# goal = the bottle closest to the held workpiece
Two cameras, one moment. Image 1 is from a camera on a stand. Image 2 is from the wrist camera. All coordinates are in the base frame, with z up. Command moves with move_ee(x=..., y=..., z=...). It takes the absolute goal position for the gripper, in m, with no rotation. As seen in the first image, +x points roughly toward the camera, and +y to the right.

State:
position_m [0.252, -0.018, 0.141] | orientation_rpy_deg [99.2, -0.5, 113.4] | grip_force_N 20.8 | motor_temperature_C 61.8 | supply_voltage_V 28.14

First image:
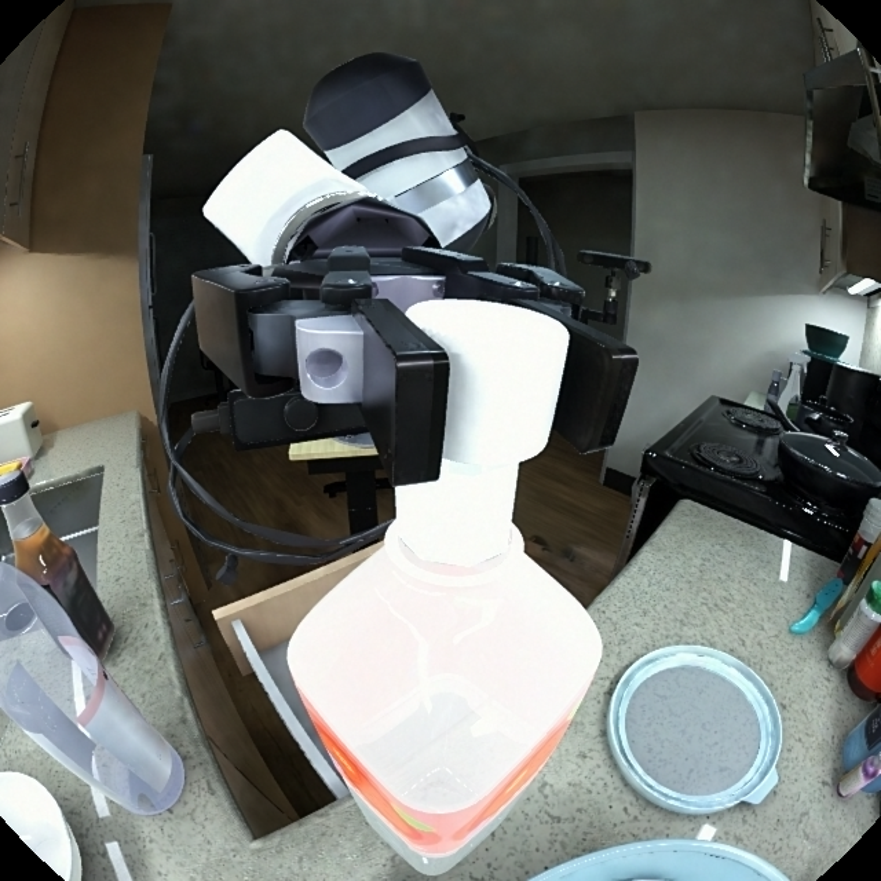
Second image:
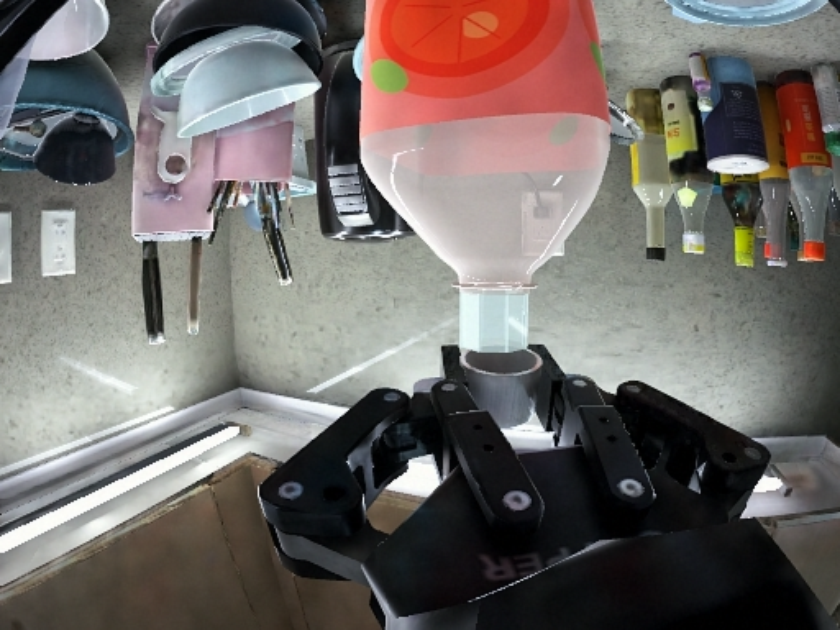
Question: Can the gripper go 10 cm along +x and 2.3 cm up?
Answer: move_ee(x=0.352, y=-0.018, z=0.164)

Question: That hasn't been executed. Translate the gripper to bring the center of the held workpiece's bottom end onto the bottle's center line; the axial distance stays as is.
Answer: move_ee(x=0.254, y=-0.020, z=0.141)
